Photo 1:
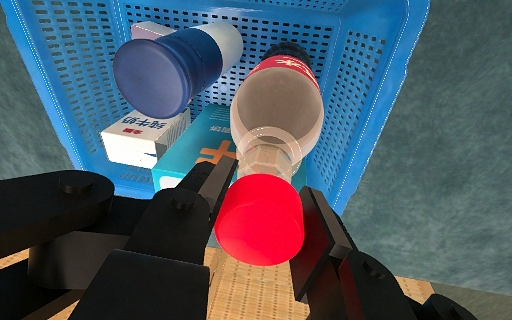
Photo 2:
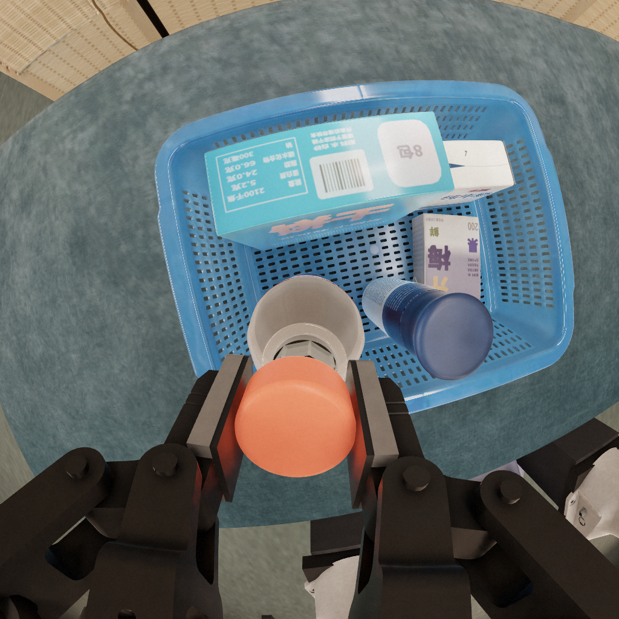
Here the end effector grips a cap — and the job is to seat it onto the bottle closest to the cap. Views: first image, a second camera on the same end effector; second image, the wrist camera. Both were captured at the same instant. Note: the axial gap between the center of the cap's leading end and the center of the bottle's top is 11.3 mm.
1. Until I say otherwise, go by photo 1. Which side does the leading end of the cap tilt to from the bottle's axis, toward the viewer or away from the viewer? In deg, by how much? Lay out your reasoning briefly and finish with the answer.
Leading end at (262, 204)
10 mm back along its center line: (259, 223)
If it were straight, that would be at (259, 225)
The difference has a component of 2.1 px toward the viewer
At about 1.94 px/mm, that's 2.1 / 1.94 = 1.1 mm
Its tail end leans asin(1.1 / 10) = 6° that way, so its leading end points away from the viewer
Answer: 6 deg away
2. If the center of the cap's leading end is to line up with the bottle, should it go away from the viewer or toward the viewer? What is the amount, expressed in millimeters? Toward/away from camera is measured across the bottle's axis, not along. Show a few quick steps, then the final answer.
Photo 1: leading end at (262, 204), bottle at (262, 184)
Photo 2: leading end at (297, 401), bottle at (303, 386)
Let g be the gap along the axis, d the offset away from photo 1's camera, and s the offset to the right in photo 1
s ≈ 1.5 mm
In photo 1 it looks 7.5 mm out along the axis: 0.65 g + 0.76 d - 0.01 s = 7.5
In photo 2 it looks 4.3 mm out along the axis: 0.38 g - 0.9 d + 0.22 s = 4.3
Solving: g = 11.2 mm, d = 0.3 mm
Answer: 0.3 mm toward
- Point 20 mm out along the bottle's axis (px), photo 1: (255, 220)
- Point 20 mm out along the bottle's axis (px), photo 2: (301, 416)
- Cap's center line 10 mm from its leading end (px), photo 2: (295, 421)
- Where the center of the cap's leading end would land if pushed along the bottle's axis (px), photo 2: (298, 386)
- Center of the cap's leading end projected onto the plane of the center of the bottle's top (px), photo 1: (266, 185)
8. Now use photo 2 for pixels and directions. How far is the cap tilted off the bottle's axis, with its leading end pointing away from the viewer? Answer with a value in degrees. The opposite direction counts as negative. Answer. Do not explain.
-6
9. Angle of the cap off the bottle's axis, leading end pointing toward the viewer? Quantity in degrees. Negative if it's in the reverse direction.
+6
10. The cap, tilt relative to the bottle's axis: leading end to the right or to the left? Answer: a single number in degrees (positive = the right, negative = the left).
-1
